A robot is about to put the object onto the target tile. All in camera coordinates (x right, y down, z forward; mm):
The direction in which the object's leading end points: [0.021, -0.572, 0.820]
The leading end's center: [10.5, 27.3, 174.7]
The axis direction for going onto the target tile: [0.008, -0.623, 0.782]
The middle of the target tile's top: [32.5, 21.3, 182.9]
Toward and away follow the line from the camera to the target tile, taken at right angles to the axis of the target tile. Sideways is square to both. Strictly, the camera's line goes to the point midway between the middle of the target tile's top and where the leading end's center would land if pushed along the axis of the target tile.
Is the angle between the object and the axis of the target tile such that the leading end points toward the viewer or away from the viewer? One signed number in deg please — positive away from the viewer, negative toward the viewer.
4
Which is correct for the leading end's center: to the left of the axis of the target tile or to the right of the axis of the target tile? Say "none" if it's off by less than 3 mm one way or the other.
Left
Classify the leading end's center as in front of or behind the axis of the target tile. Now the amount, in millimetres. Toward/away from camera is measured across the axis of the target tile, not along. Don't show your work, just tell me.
In front, 4 mm
